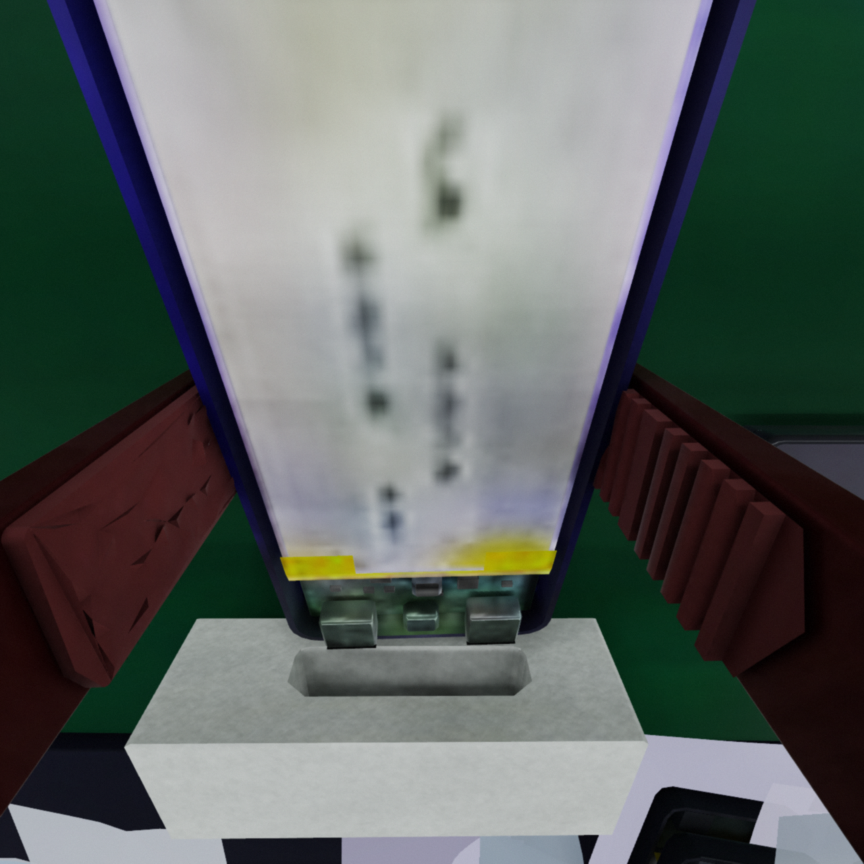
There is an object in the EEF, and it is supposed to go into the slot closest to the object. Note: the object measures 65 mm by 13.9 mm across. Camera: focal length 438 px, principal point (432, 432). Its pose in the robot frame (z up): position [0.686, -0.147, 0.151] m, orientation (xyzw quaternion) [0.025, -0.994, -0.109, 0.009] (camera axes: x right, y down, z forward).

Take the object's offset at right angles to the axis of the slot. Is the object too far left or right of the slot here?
right
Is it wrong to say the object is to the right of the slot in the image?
No
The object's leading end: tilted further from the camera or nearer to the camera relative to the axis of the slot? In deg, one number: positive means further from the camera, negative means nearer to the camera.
12
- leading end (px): (421, 624)
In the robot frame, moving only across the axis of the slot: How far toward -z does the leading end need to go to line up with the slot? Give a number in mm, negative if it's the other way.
-2
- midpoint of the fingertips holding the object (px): (417, 423)
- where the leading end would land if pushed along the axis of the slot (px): (421, 663)
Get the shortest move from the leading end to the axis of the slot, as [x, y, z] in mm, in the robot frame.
[2.8, 0.6, 1.8]
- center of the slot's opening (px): (410, 669)
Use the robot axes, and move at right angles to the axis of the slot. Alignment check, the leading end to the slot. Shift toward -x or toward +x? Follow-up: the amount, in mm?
3 mm +x
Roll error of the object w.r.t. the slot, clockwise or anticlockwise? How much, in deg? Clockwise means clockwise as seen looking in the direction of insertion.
1° anticlockwise
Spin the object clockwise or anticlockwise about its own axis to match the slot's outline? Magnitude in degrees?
1° clockwise
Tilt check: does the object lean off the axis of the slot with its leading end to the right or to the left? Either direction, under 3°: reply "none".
none
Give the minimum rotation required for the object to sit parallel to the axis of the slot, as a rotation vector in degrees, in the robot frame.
[12, 0, -1]
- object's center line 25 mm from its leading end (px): (420, 569)
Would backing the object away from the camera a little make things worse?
Yes
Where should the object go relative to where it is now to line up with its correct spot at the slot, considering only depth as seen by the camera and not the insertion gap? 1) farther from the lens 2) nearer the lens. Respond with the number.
2
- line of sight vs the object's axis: 28°
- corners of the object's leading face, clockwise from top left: (313, 607), (526, 601), (535, 643), (305, 650)
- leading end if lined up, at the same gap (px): (410, 630)
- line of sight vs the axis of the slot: 35°
